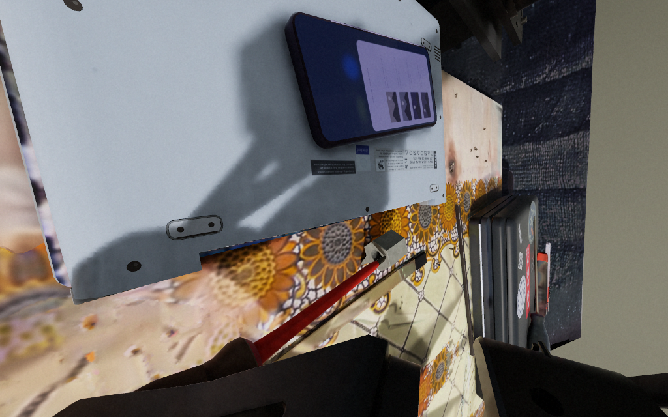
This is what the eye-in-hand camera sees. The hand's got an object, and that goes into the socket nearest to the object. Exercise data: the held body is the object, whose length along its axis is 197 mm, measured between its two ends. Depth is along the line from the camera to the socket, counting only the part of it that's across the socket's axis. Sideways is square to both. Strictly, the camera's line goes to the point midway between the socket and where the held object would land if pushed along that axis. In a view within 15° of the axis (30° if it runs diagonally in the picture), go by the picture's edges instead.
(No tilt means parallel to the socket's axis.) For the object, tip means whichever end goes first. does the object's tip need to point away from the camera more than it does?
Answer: no
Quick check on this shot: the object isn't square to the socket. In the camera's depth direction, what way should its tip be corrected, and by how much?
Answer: Toward the camera, 10°
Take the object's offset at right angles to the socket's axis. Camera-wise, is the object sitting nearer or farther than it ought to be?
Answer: nearer
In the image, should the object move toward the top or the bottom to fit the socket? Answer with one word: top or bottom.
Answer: top
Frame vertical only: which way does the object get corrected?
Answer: Toward the top
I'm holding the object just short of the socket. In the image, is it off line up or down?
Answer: down
